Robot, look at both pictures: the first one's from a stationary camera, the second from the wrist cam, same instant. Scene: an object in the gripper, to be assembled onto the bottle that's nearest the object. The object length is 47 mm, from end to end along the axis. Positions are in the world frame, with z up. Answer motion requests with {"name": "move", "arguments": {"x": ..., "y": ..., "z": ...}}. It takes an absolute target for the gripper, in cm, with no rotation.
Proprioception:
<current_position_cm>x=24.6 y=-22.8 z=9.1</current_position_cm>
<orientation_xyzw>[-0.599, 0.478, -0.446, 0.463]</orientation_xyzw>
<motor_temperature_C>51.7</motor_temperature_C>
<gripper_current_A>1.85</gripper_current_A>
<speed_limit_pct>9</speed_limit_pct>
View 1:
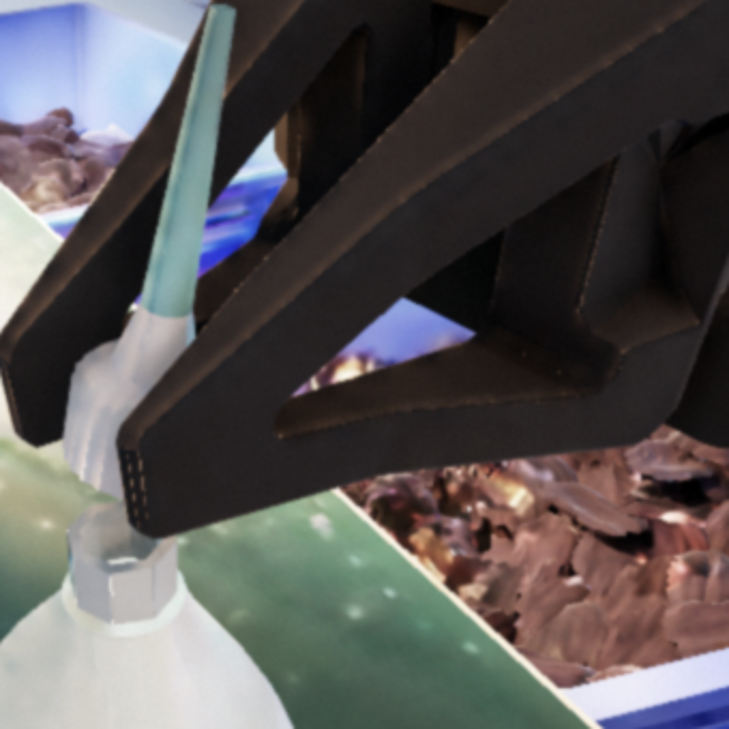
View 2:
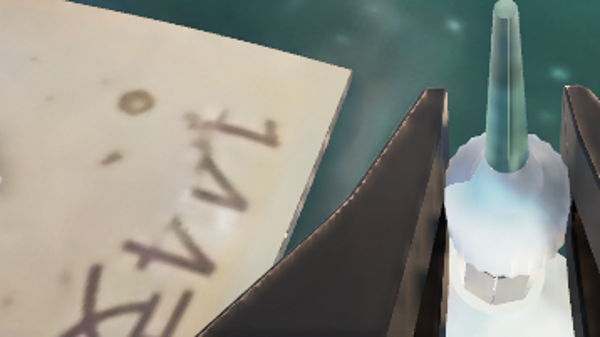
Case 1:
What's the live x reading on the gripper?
24.6 cm
